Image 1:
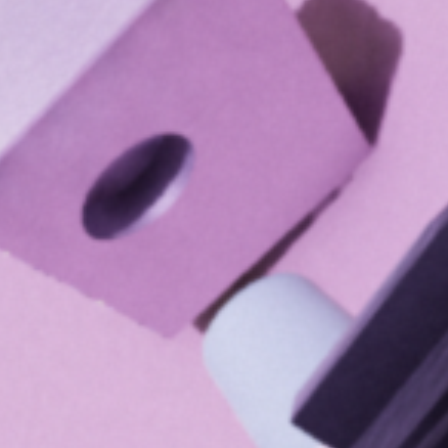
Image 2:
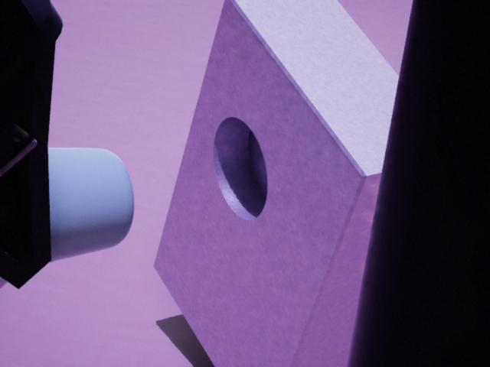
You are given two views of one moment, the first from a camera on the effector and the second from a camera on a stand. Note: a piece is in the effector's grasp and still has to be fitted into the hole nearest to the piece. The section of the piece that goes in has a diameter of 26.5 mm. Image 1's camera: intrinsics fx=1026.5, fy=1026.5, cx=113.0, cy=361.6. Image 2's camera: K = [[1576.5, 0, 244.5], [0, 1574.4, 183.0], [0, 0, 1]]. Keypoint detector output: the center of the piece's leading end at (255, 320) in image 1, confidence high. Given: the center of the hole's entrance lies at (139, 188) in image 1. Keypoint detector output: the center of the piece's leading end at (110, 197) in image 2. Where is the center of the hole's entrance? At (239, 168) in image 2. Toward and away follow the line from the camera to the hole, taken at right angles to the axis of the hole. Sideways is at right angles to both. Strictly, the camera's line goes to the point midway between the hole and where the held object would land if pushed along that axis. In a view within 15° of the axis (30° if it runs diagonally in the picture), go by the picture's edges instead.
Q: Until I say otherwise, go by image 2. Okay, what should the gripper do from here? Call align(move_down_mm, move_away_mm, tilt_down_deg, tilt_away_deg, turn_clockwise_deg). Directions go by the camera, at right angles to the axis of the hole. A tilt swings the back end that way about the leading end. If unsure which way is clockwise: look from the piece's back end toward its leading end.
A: align(-0.1, 0.3, 5, 8, 0)
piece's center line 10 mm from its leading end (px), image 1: (286, 357)
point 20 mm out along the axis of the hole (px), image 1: (197, 256)
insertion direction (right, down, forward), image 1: [-0.55, -0.72, 0.42]
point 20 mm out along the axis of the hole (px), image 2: (172, 183)
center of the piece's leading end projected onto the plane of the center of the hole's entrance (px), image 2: (240, 169)
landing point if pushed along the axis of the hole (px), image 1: (139, 187)
